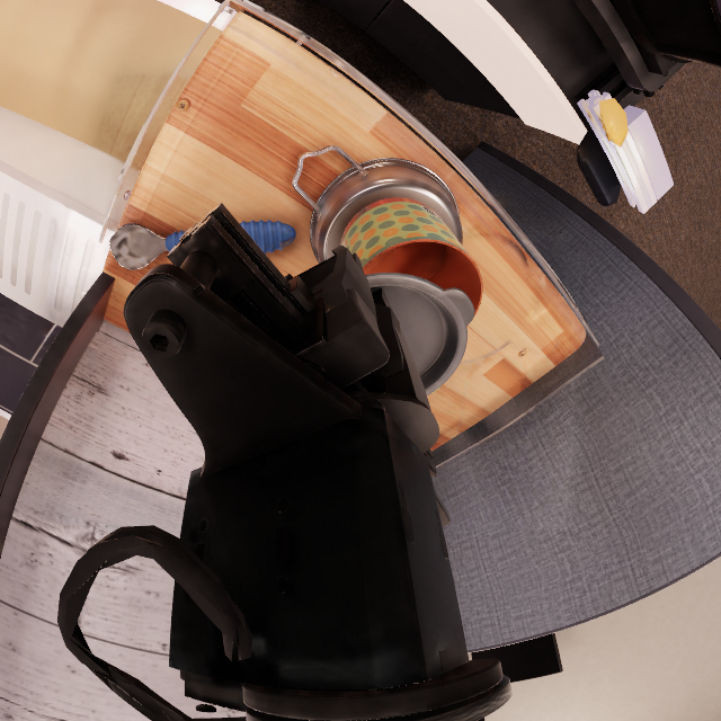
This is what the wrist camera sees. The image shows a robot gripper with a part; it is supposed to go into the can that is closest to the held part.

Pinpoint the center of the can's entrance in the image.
[417, 302]

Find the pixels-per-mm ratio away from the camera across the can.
1.7

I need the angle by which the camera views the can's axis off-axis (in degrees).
38°

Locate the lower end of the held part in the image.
[378, 342]

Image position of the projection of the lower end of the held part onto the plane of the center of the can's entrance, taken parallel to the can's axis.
[369, 297]

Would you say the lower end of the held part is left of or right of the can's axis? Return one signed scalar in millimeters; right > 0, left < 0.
-20.4

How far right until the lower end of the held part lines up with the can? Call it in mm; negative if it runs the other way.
20.4

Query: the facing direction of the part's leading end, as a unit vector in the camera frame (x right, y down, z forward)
[-0.10, -0.68, 0.72]

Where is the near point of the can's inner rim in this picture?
[403, 244]

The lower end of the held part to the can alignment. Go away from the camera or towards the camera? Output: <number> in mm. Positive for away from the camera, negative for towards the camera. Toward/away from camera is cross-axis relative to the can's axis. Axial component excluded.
9.9

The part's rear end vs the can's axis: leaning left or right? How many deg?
right, 1°
